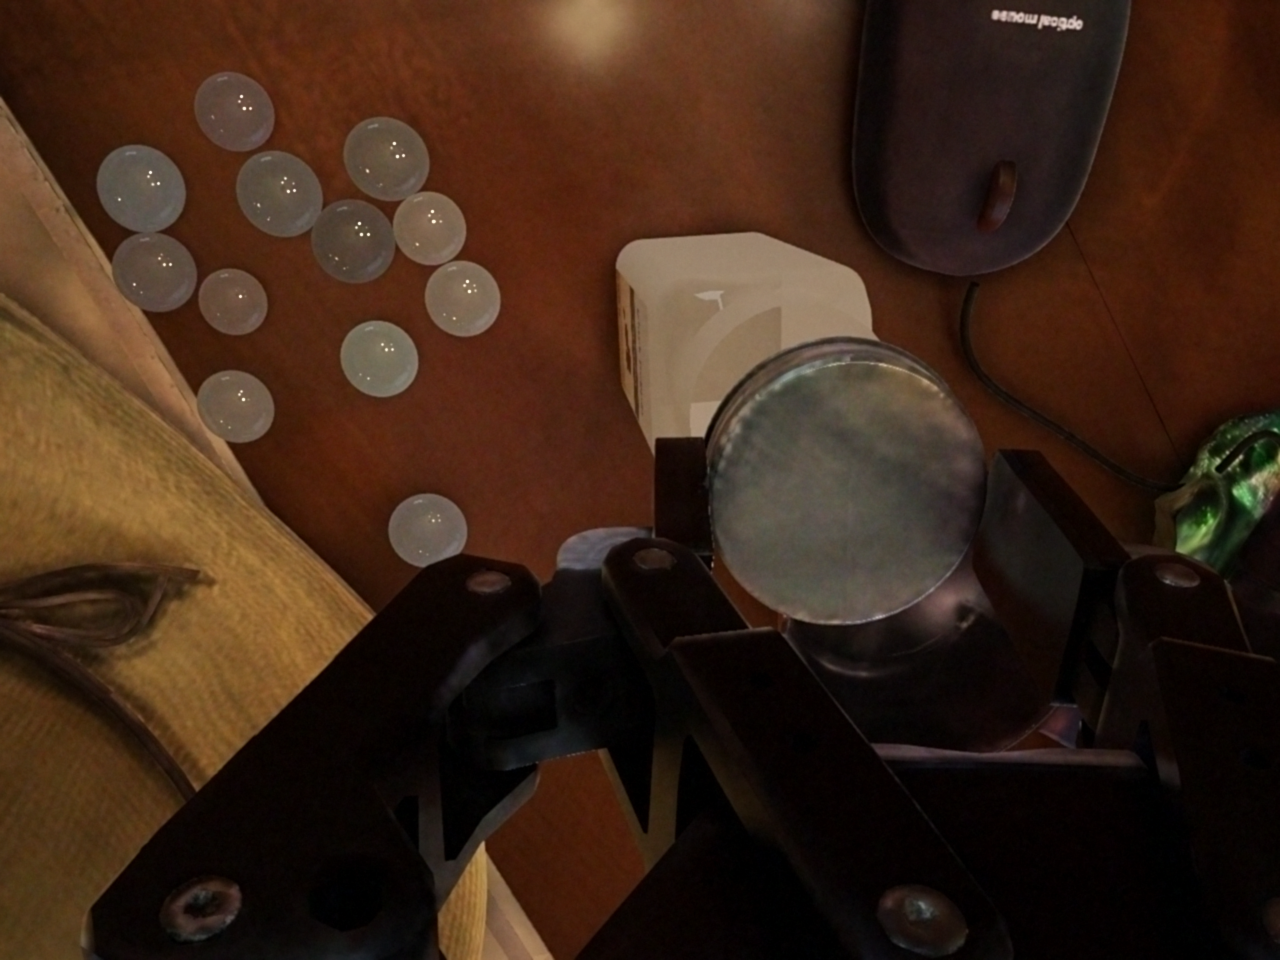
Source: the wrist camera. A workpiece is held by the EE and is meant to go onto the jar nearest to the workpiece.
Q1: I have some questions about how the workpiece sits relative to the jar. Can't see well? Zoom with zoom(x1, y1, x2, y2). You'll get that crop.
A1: zoom(640, 90, 1180, 630)
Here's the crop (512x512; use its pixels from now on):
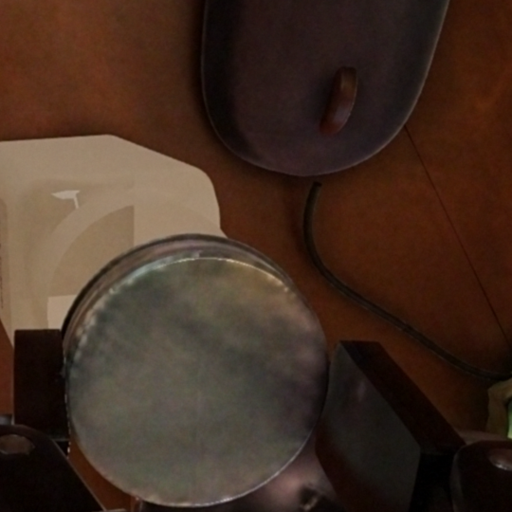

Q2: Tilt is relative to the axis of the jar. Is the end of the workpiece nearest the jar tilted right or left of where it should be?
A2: right

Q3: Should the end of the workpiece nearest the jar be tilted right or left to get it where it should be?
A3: left

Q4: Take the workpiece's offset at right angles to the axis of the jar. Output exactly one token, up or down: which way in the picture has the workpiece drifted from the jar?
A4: down

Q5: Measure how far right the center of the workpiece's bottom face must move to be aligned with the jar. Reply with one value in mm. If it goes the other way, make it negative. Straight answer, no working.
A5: -1

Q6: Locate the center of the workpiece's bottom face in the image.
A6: (183, 363)

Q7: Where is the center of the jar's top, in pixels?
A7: (147, 305)

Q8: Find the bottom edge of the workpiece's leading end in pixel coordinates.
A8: (176, 484)

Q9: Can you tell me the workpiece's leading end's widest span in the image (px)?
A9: 264

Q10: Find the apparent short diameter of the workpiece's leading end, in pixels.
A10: 244

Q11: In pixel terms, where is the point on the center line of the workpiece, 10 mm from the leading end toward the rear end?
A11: (195, 383)

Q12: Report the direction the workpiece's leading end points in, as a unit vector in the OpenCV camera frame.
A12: [-0.01, -0.32, 0.95]

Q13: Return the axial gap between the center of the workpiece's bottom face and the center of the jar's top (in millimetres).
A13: 20

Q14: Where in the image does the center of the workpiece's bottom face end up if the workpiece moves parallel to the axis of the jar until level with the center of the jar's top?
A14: (152, 329)

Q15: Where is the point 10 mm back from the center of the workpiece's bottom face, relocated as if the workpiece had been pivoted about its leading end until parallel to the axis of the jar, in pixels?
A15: (202, 383)
